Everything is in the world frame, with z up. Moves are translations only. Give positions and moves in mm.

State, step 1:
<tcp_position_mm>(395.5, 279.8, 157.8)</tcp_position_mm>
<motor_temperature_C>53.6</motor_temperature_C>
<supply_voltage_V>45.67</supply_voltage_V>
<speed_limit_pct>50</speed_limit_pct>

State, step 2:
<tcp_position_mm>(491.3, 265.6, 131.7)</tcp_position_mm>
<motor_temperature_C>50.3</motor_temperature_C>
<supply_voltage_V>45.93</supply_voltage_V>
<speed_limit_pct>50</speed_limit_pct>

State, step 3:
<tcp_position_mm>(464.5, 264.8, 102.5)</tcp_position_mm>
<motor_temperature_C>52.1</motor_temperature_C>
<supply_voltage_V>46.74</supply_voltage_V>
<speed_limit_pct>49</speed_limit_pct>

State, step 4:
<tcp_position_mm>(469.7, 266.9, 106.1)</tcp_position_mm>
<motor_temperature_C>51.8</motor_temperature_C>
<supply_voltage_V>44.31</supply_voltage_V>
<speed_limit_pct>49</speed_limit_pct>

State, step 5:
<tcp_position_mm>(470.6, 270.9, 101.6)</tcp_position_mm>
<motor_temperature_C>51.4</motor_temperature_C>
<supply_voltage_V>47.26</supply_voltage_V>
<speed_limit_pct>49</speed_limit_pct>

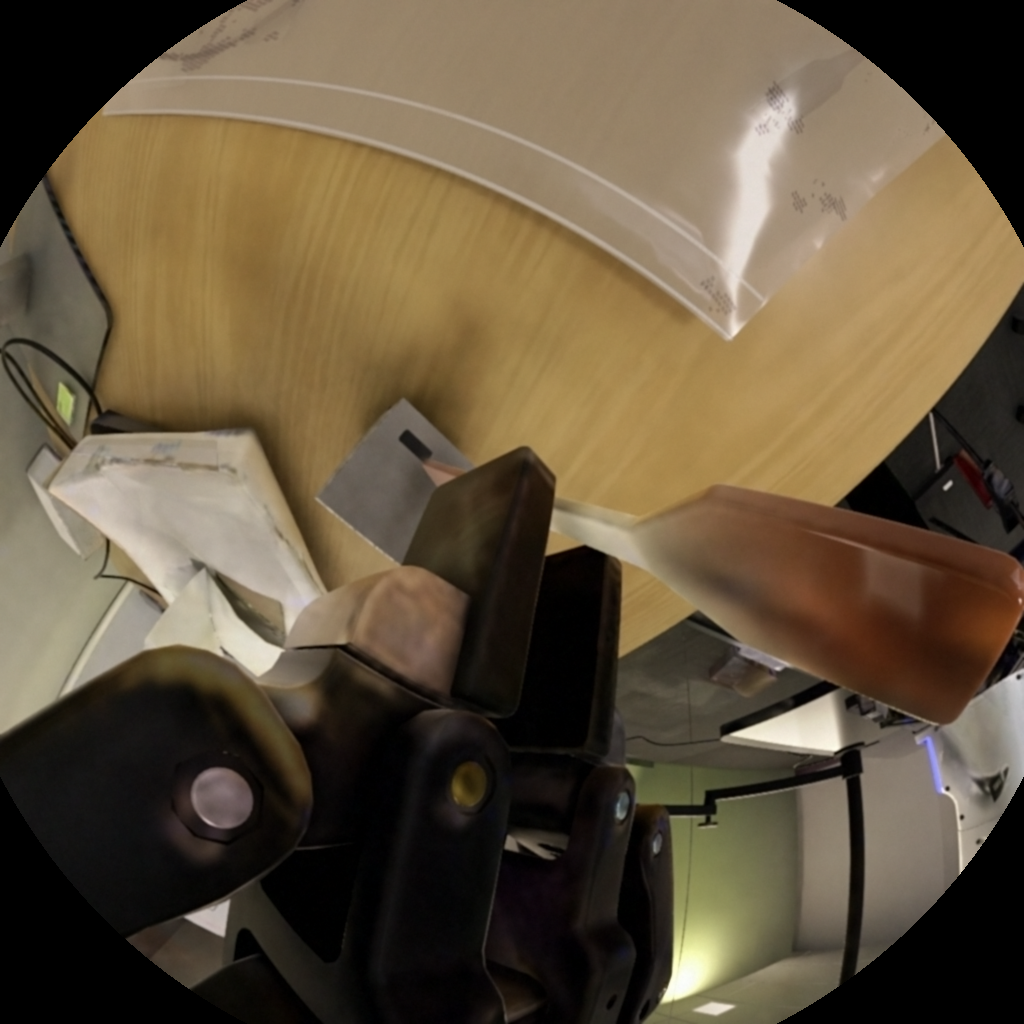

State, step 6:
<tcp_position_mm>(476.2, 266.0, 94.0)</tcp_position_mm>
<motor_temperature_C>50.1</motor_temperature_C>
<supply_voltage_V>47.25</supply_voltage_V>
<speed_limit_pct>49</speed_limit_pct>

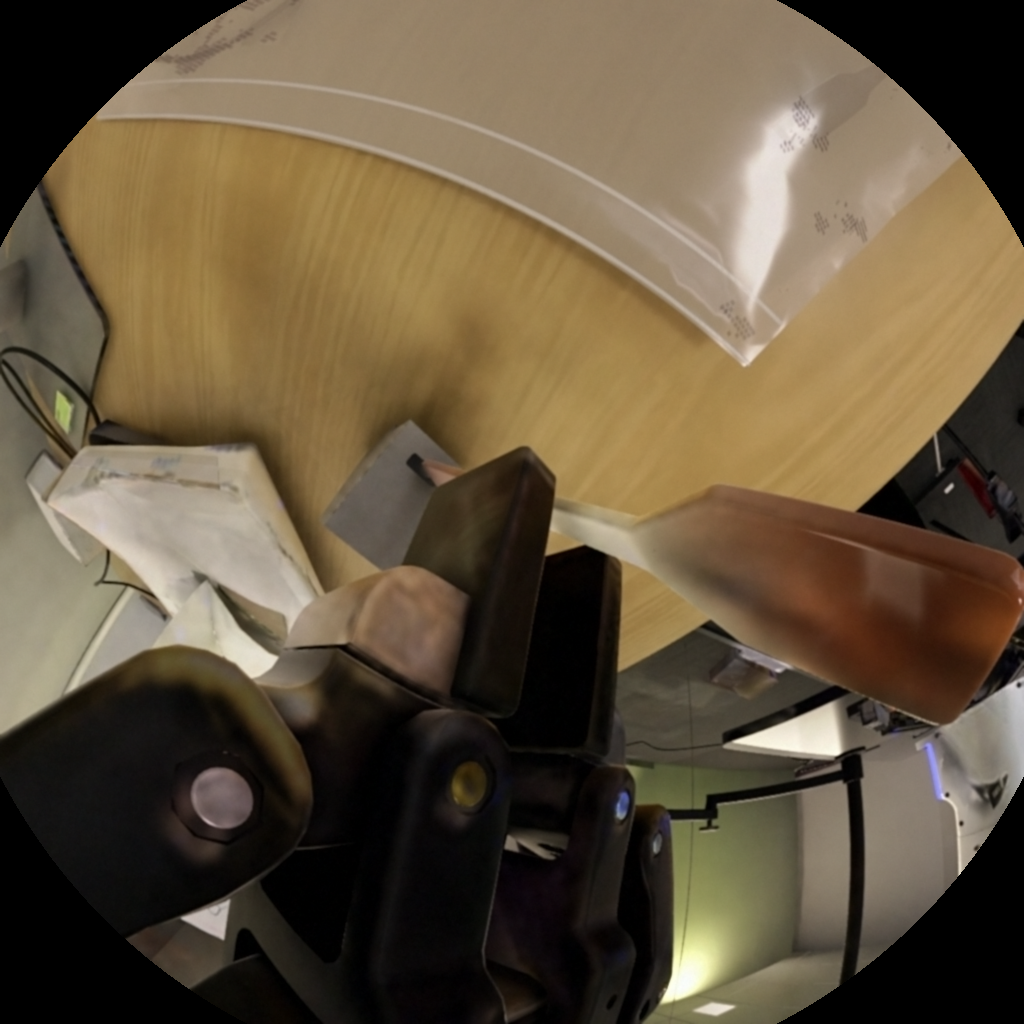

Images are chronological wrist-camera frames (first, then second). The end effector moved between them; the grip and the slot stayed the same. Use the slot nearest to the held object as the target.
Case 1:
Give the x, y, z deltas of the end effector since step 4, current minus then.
(6.5, -0.9, -12.1)
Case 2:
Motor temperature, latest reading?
50.1 C
